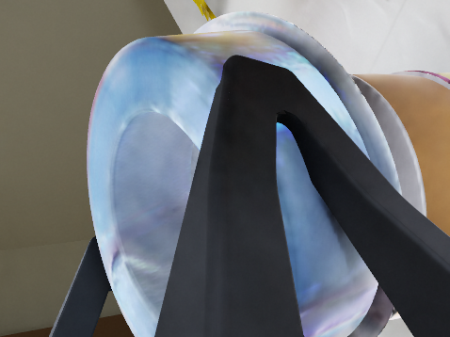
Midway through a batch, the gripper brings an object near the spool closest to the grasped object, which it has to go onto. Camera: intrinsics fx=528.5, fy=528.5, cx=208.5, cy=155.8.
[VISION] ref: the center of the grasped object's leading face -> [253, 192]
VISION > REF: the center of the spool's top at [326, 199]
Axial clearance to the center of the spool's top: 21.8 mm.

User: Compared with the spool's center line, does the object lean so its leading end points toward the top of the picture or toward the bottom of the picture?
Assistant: Up

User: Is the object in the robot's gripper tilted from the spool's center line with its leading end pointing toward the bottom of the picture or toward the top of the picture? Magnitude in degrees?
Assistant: Up, 8 degrees

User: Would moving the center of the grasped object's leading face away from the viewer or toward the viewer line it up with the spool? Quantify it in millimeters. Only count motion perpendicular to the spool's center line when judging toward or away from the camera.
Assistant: 0.0 mm

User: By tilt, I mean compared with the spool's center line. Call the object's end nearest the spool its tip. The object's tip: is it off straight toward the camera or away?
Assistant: Away, by 14°.

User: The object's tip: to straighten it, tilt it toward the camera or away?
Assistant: Toward, by 14°.
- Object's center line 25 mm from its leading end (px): [173, 216]
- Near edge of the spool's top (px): [422, 190]
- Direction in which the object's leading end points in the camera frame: [0.78, -0.17, 0.60]
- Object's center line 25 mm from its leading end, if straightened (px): [160, 202]
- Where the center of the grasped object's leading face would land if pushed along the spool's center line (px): [324, 185]
